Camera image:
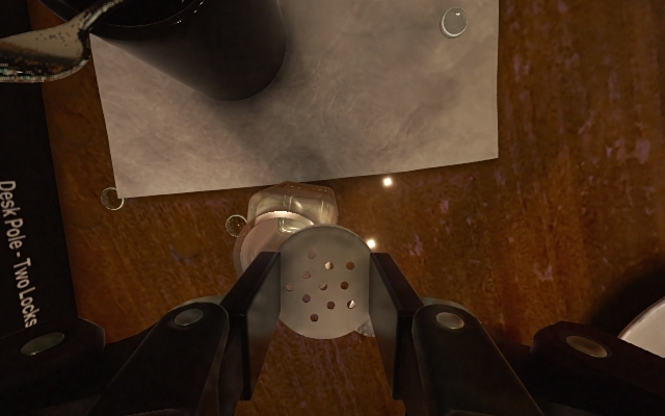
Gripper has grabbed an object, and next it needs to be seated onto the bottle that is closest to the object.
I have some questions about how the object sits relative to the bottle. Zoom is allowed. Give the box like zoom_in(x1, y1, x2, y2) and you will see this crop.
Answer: zoom_in(220, 106, 530, 416)
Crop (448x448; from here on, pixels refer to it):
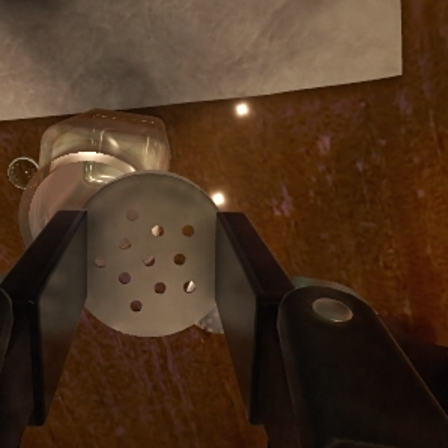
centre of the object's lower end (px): (150, 245)
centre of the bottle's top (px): (89, 220)
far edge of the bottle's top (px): (74, 283)
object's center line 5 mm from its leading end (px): (150, 252)
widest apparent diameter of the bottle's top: 141 px
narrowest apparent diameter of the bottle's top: 132 px
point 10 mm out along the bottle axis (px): (81, 235)
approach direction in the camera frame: [-0.02, -0.17, 0.99]
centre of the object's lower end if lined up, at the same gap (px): (87, 224)
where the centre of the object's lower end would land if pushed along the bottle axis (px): (150, 241)
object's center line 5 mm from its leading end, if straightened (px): (150, 254)
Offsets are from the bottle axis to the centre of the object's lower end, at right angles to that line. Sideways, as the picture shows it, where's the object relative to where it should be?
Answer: Too far right
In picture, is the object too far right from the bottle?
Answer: Yes
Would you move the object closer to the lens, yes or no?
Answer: Yes
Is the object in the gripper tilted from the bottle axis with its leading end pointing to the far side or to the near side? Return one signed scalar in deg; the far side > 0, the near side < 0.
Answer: 6
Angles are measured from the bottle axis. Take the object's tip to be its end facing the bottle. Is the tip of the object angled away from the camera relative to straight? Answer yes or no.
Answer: yes
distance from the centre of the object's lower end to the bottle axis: 18 mm
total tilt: 7 degrees
